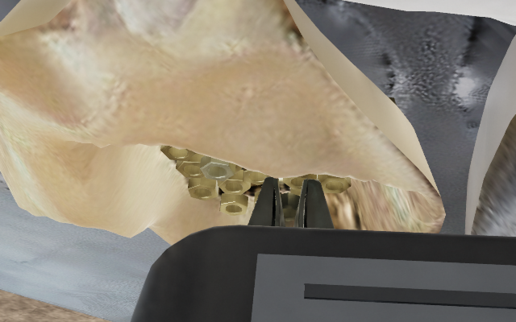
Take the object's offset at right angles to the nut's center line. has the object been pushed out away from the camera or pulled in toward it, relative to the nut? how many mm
pulled in toward the camera, 3 mm
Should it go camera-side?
No.
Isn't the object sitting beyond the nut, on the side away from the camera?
No
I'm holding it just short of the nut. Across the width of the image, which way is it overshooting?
To the right.
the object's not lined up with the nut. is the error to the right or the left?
to the right
